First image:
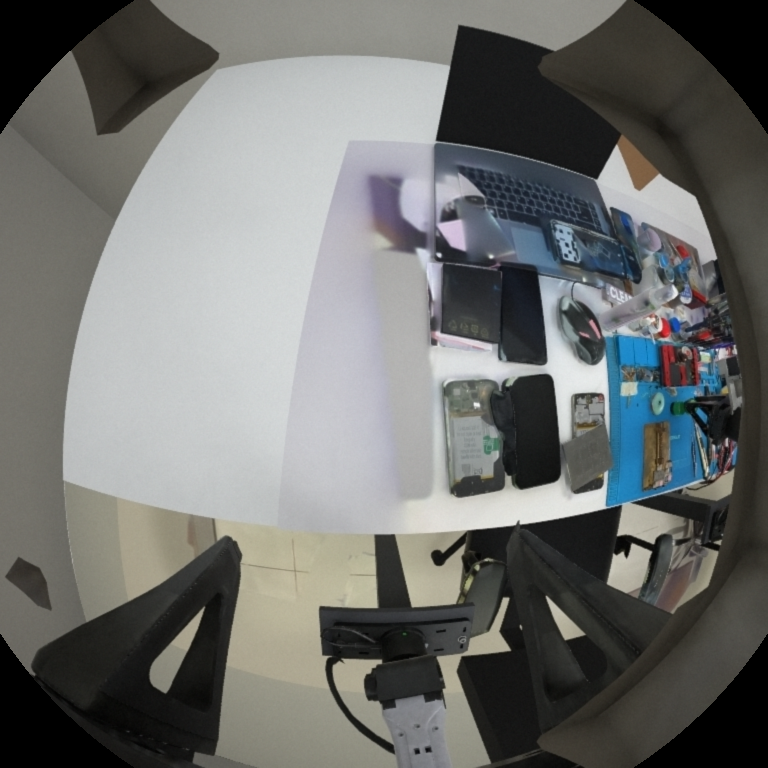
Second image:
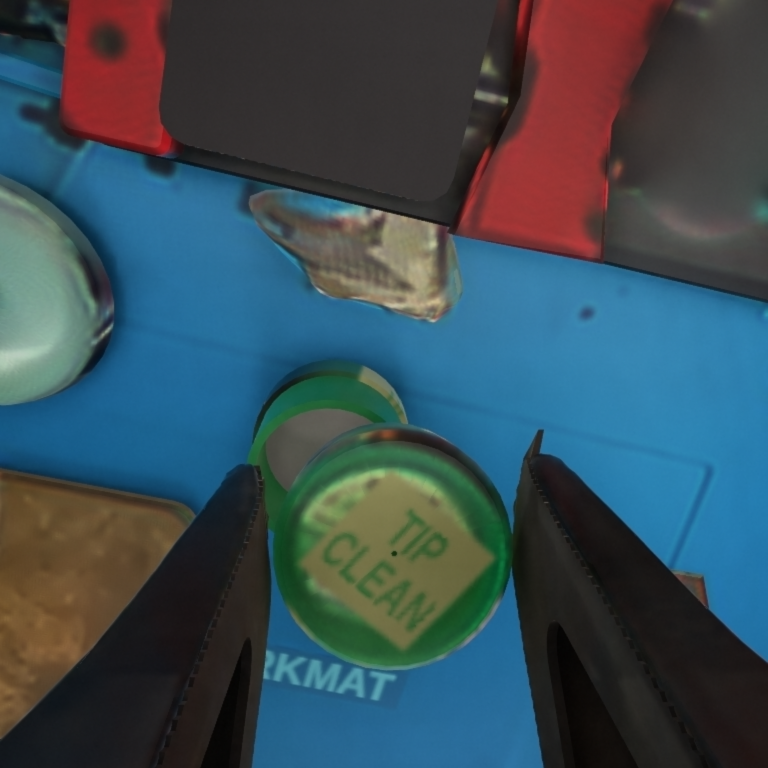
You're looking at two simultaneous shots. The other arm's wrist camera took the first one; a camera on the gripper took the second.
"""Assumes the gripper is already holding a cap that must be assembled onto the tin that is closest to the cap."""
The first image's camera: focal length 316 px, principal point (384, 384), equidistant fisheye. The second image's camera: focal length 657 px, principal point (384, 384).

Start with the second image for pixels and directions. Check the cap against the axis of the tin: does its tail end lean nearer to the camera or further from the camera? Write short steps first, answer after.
If it were straight, the cap would be seen about 28° from end-on
It's seen about 12° from end-on
Its tail end leans 28 - 12 = 16° nearer to the camera, so its leading end points further from the camera
=> Nearer
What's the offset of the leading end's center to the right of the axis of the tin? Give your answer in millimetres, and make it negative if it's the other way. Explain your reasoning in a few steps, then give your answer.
Leading end at (388, 524), tin at (328, 478)
Gap along the axis ≈ 9.6 mm
Pushed straight on, it lands at (385, 495)
Its miss has a component of 56.7 px to the right
Scale that way ≈ 6.29 px/mm
Offset = 56.7 / 6.29 = 9.0 mm
=> 9.0
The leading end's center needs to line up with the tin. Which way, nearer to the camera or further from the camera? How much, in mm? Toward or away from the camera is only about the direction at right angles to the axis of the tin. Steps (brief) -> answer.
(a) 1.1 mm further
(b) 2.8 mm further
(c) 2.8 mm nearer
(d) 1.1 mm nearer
The second image: leading end at (388, 524), tin at (328, 478)
The first image: leading end at (688, 407), tin at (682, 408)
Let g be the gap along the axis, d the offset away from the second image's camera, and s the offset to the right in the second image
s ≈ 9.0 mm
In the second image it looks 5.8 mm out along the axis: 0.42 g + 0.9 d - 0.09 s = 5.8
In the first image it looks 13.3 mm out along the axis: 0.83 g + 0.14 d + 0.54 s = 13.3
Solving: g = 9.7 mm, d = 2.8 mm
=> c
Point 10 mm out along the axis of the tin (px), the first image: (685, 407)
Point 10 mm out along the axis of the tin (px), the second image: (326, 507)
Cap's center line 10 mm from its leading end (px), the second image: (391, 540)
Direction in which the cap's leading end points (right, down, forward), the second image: [-0.03, 0.01, 1.00]
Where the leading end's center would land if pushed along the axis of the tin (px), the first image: (684, 408)
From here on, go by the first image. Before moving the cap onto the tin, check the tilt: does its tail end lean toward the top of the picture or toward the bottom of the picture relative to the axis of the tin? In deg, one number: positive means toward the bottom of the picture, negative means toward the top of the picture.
-16
